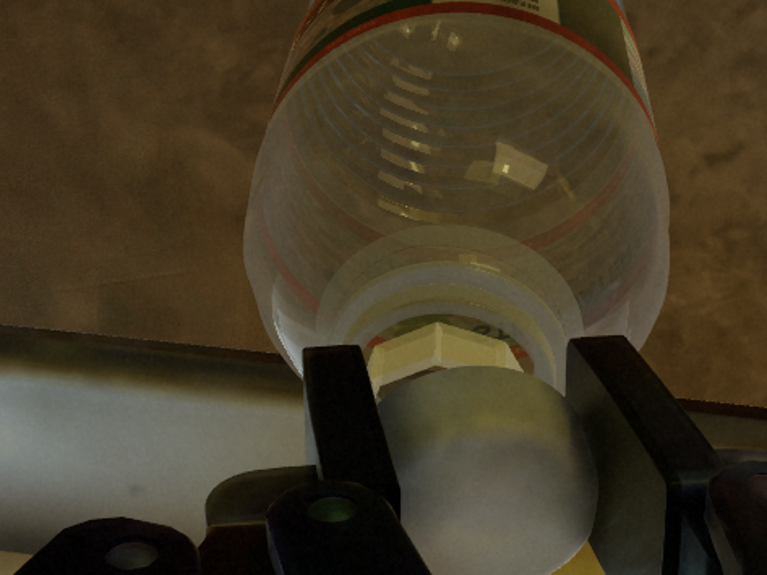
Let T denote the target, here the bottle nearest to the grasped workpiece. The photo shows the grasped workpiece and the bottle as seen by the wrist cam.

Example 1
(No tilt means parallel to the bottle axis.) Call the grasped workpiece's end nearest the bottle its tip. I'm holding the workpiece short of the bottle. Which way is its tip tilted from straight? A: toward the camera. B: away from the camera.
A

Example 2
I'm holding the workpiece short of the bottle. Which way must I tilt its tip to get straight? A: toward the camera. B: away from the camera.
B

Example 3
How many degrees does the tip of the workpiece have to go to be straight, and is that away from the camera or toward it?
2°, away from the camera

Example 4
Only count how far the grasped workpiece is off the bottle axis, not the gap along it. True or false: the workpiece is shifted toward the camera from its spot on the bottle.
True

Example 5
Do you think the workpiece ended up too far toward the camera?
Yes

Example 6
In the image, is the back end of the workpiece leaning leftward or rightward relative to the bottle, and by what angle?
Rightward, 10°

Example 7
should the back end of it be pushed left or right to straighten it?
left

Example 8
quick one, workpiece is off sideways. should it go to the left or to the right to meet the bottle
to the left
